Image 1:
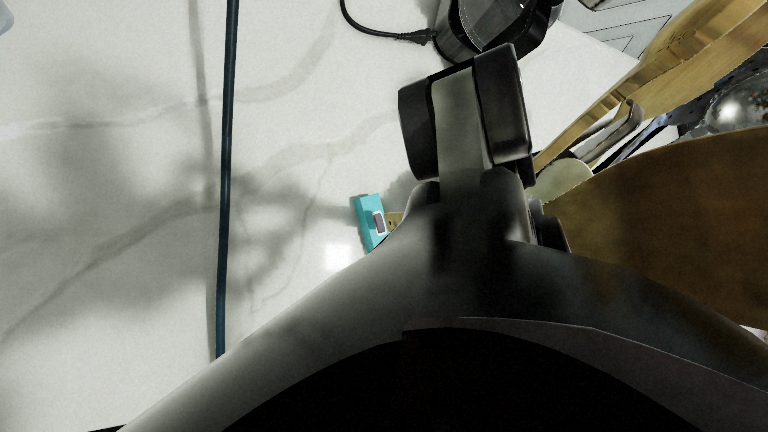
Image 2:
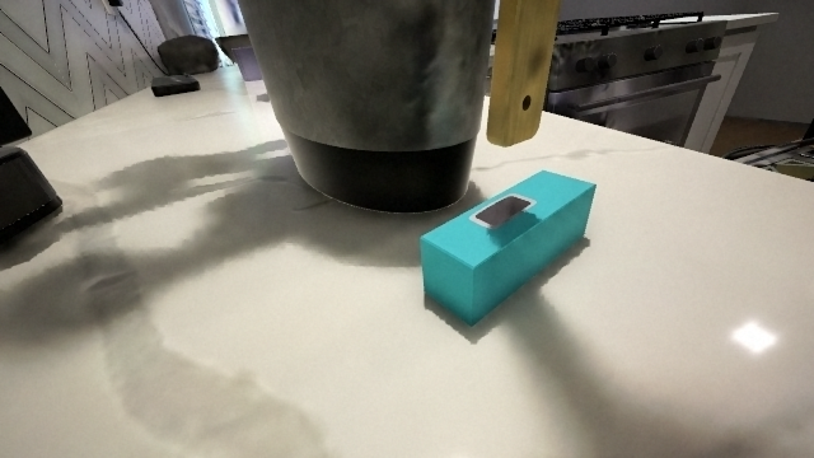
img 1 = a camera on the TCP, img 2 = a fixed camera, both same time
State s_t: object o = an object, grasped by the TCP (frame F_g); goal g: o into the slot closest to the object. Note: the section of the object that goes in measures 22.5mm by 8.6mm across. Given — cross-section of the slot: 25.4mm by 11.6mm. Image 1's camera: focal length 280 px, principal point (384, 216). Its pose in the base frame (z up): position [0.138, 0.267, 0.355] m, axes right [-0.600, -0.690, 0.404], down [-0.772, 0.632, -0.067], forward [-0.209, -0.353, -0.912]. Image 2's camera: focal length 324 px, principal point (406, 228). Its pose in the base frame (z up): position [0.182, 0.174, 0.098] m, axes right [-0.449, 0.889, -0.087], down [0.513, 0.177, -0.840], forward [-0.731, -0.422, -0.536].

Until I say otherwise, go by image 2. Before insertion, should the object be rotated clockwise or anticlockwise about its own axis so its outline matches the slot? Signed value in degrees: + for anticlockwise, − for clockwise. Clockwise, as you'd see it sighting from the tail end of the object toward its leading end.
0
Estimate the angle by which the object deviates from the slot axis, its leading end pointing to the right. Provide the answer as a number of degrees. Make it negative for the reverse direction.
-3
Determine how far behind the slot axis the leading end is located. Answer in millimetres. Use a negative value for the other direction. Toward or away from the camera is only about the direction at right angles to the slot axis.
-1
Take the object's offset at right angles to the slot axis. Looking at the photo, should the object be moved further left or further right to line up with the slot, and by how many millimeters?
Further left, 1 mm
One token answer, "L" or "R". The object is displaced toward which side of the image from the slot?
R
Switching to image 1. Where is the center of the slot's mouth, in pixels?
(379, 223)
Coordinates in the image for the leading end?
(388, 221)
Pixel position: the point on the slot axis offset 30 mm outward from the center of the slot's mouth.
(389, 222)
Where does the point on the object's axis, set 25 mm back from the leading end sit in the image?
(397, 222)
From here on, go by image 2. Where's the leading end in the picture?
(510, 141)
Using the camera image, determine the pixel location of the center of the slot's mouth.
(502, 209)
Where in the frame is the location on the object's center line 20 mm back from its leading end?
(518, 82)
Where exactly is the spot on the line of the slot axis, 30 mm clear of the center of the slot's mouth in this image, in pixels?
(508, 138)
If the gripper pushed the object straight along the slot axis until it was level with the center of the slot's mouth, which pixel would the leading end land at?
(505, 211)
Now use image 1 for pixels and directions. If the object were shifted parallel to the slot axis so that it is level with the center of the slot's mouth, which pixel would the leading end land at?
(378, 223)
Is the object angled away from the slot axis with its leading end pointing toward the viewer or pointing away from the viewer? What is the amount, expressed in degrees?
0°
